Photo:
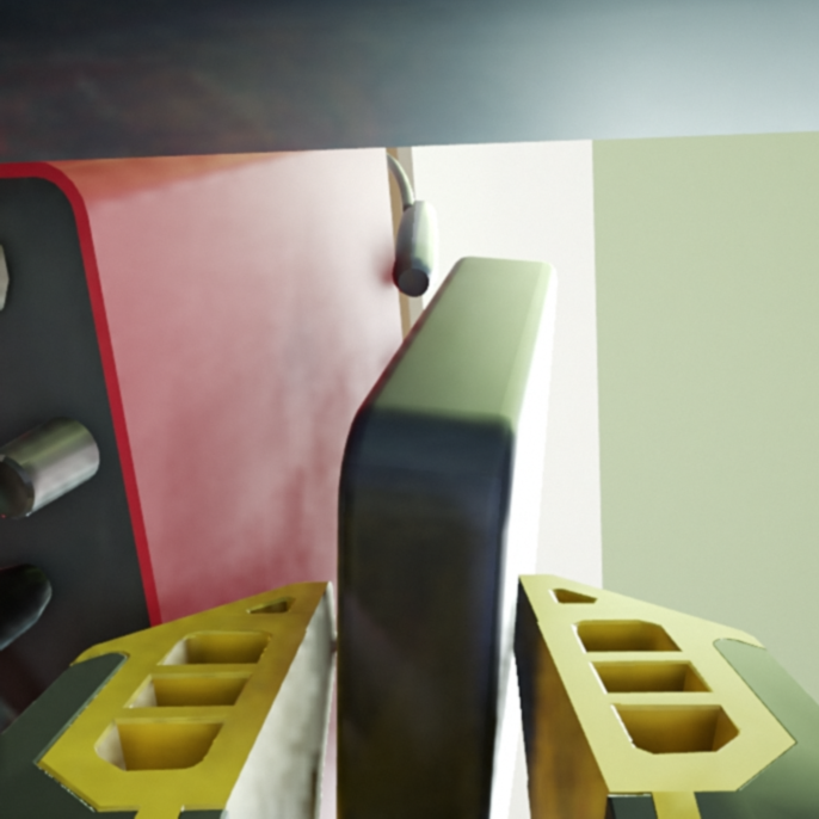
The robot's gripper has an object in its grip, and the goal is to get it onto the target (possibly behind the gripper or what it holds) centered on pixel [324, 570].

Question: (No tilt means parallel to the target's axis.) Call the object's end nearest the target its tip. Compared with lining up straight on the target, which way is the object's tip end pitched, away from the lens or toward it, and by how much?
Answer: Toward the lens, 11.8°
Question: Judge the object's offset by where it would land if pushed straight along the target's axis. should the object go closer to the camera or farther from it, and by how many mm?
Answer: farther from the camera, 5.7 mm
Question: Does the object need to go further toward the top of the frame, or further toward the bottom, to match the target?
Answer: Further toward the top
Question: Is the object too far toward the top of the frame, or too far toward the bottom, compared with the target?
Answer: Too far toward the bottom
